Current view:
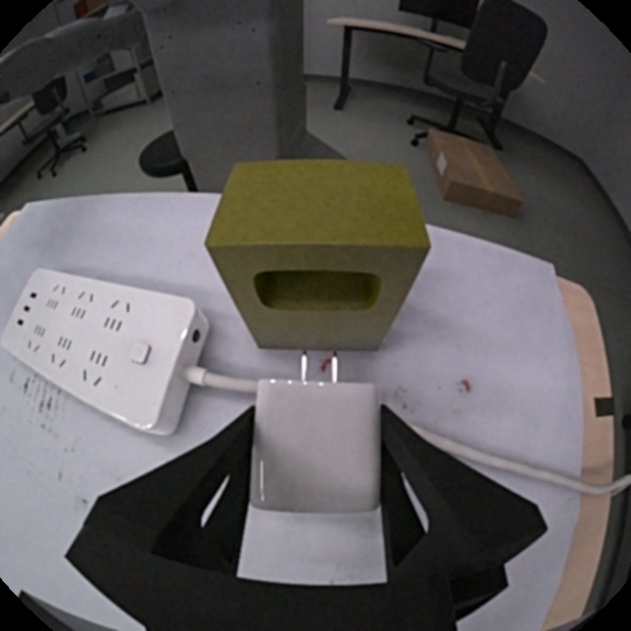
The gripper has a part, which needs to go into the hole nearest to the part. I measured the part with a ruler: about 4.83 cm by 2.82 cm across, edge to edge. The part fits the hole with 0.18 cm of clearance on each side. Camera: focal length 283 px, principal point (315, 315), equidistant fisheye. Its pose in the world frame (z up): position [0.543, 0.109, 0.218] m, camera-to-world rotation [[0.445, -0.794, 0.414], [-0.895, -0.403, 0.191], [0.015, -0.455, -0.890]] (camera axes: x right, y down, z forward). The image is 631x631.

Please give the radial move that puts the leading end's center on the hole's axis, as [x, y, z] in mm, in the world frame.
[-0.8, 1.7, 14.1]

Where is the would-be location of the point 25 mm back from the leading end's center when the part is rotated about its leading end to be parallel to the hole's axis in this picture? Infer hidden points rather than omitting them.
(318, 410)

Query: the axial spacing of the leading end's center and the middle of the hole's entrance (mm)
20.8

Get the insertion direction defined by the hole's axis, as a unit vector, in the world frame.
[0.91, 0.42, 0.00]

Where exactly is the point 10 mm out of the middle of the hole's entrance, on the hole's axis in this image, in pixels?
(316, 314)

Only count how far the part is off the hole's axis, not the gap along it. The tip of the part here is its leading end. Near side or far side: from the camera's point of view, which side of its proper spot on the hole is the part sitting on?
Far side

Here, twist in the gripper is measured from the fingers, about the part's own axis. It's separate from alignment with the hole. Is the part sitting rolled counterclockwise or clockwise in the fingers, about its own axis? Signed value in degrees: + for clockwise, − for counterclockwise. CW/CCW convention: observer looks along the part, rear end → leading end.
4

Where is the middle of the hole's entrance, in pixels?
(317, 292)

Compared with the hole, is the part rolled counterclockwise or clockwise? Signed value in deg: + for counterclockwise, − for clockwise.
-4

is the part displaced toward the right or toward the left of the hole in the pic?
toward the right

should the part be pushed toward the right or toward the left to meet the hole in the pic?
toward the left

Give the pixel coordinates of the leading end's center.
(319, 352)

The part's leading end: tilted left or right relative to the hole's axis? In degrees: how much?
0°

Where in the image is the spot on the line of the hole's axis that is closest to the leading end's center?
(315, 339)

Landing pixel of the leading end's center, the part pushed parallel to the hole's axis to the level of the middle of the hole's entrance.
(320, 309)

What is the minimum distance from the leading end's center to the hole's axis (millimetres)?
14.2

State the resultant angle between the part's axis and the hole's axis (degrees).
1
